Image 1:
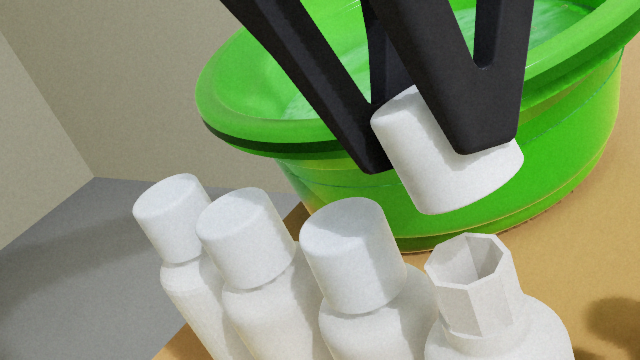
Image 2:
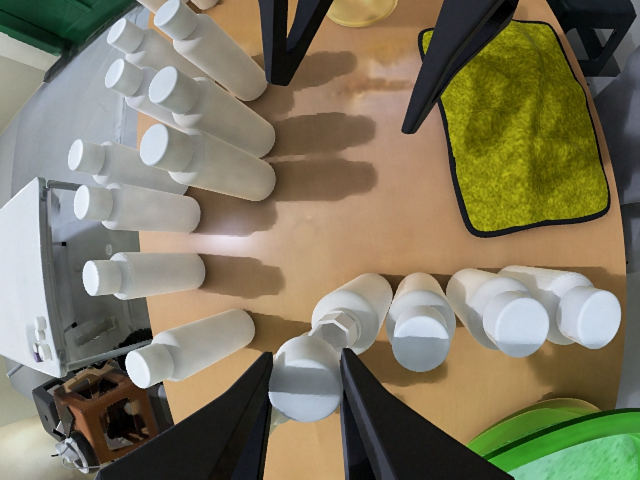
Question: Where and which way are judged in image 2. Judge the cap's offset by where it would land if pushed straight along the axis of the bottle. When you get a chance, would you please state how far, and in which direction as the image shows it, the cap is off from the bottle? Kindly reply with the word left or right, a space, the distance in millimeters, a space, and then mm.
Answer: left 3.6 mm
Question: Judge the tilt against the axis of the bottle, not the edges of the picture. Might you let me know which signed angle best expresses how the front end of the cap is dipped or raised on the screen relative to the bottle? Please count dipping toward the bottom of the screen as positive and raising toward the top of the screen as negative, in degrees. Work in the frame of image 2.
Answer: -3°
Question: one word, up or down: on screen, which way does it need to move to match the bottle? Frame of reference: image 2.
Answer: up
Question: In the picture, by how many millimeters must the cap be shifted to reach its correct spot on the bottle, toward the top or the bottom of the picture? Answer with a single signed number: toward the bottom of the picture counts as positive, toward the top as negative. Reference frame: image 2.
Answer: -4.5 mm
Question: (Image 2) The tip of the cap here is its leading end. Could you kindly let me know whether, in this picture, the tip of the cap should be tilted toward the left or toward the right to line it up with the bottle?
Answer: The tip should be tilted toward the right.
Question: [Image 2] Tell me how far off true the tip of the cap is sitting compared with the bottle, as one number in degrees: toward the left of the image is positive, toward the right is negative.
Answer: 18°
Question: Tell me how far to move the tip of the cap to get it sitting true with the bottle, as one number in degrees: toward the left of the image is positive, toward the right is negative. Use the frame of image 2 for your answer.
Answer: -18°
